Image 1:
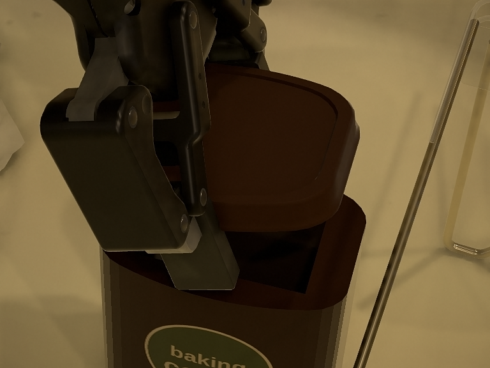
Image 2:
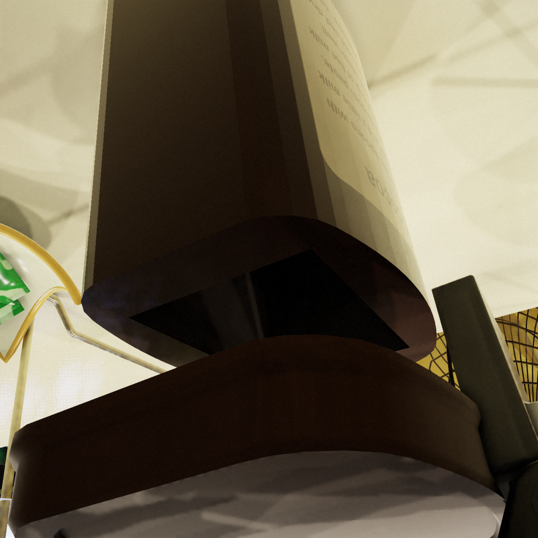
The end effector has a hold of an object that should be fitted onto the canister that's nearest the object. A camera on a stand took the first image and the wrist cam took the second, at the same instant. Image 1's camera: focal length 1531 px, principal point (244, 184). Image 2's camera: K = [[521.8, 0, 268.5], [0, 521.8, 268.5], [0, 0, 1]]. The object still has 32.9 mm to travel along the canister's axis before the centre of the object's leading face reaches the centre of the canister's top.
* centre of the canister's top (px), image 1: (233, 228)
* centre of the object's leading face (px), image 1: (212, 154)
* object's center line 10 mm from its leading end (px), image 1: (210, 134)
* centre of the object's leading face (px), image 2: (304, 473)
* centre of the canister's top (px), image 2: (287, 334)
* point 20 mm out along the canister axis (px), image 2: (298, 418)
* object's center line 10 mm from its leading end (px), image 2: (311, 530)
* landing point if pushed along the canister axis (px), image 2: (284, 315)
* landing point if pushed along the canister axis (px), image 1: (210, 213)

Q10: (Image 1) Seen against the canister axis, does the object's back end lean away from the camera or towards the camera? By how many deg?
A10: away, 5°

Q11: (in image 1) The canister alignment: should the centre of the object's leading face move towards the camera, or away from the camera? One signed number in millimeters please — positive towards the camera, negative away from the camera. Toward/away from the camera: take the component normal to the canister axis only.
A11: 6.4

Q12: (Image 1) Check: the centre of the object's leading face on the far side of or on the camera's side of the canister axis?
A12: far side
